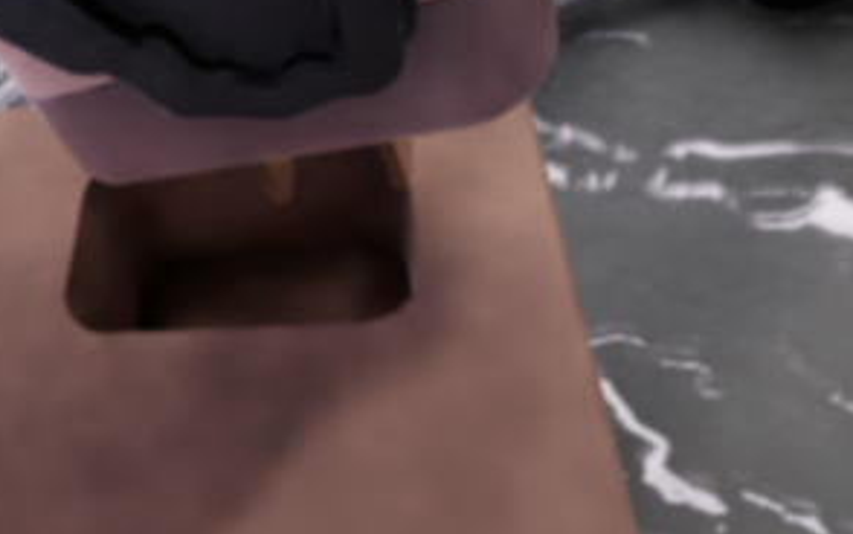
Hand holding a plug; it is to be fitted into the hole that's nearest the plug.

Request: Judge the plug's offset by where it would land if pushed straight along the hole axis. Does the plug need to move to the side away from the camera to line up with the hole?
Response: Yes
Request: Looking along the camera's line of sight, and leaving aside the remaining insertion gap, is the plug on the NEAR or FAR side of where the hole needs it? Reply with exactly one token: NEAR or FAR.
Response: NEAR
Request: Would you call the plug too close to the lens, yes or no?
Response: Yes
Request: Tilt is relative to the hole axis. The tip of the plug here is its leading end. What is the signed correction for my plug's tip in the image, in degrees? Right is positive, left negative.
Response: -9°
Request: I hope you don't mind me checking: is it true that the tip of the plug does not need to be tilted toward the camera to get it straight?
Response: Yes
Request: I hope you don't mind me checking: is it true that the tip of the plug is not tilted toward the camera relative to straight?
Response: No
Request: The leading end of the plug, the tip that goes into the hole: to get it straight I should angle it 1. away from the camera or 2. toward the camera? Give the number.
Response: 1
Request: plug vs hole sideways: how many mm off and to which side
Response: 13.8 mm, right
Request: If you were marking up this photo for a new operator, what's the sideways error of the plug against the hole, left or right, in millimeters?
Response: Right, 13.8 mm
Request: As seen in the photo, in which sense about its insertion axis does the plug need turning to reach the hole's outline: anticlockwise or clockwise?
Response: anticlockwise
